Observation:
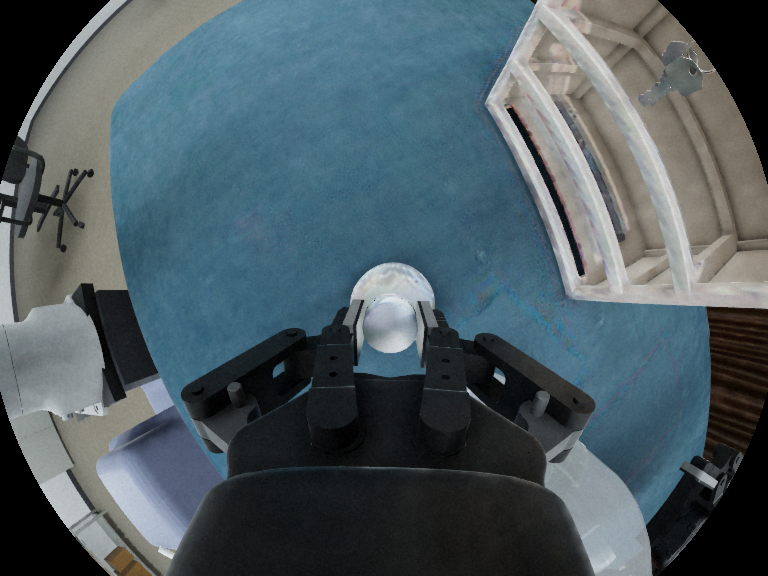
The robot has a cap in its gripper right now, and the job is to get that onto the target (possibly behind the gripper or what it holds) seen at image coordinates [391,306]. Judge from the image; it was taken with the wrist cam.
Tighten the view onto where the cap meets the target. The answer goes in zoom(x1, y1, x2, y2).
zoom(340, 240, 490, 390)
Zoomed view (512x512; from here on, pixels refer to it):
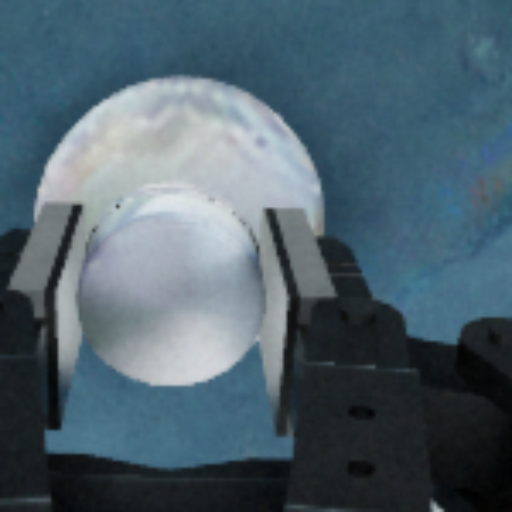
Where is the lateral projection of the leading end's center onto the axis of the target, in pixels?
(175, 236)
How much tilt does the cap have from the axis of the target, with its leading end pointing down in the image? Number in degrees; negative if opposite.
-16
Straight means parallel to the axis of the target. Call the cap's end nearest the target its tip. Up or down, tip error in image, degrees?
Up 16°
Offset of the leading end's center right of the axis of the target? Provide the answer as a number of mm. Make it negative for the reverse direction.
-0.5
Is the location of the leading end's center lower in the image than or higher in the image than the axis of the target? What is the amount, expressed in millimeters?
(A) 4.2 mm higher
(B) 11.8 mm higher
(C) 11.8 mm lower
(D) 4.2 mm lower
D
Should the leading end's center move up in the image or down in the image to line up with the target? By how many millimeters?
4.2 mm up
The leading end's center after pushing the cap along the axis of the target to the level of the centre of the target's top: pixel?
(172, 247)
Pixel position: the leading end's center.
(172, 260)
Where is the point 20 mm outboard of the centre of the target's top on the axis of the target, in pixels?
(175, 234)
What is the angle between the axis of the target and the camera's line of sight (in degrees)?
4
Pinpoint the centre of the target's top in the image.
(174, 226)
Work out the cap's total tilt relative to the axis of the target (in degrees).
16
